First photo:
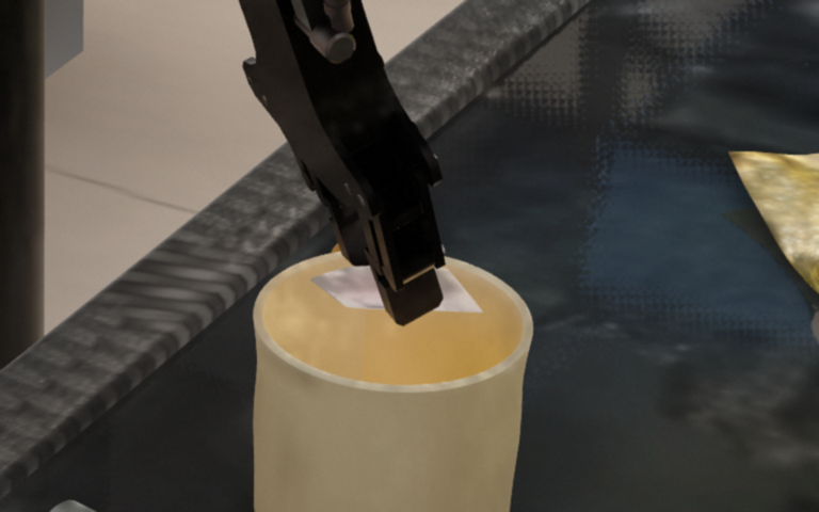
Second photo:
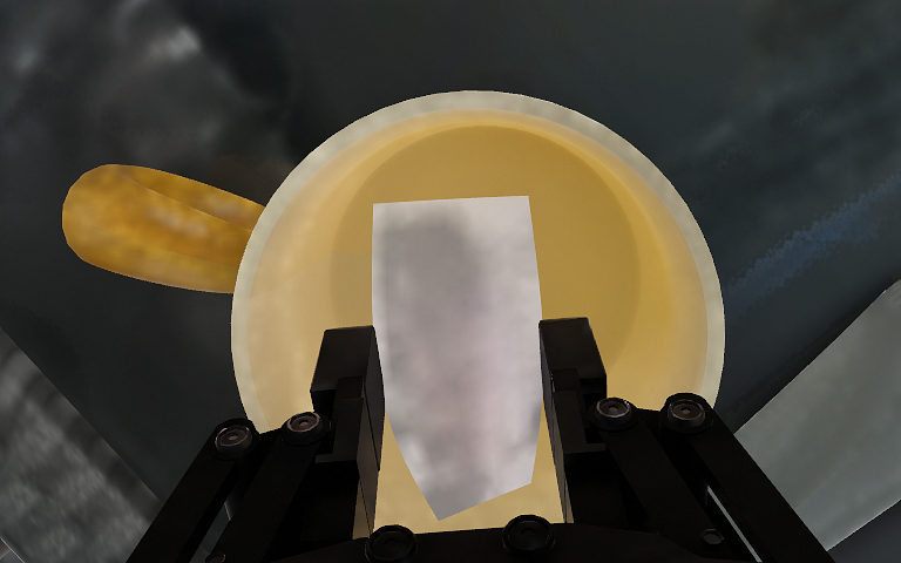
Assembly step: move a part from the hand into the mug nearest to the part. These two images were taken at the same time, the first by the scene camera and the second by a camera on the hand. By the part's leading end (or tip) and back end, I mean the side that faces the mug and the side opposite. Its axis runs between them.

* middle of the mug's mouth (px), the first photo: [393, 315]
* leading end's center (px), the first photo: [380, 293]
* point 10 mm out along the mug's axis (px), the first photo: [395, 289]
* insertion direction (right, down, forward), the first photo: [-0.06, 0.87, 0.49]
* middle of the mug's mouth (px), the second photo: [473, 343]
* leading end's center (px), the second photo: [459, 378]
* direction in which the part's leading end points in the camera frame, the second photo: [0.02, 0.10, 0.99]
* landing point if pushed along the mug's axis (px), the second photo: [461, 366]
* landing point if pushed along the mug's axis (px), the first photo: [378, 314]

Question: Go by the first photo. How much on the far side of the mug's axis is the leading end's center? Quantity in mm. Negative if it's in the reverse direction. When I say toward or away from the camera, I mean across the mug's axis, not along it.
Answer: 0

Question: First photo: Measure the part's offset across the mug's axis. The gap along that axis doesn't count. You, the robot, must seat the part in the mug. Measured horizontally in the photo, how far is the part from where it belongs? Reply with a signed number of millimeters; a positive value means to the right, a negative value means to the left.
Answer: -5 mm

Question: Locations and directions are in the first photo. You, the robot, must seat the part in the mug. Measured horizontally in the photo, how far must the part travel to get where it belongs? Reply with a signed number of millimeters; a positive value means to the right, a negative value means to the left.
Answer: +5 mm

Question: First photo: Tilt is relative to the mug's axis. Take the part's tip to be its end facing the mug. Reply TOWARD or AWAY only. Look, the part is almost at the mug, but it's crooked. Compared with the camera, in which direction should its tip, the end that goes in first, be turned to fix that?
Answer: AWAY

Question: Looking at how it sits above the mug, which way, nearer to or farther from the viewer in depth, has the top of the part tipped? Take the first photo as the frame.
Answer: Away from the viewer

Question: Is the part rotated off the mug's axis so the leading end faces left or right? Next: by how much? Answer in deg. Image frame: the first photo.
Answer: left, 15°

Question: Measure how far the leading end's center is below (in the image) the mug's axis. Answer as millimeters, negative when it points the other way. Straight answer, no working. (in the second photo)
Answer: 4

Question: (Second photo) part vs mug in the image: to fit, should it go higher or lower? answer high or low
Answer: high
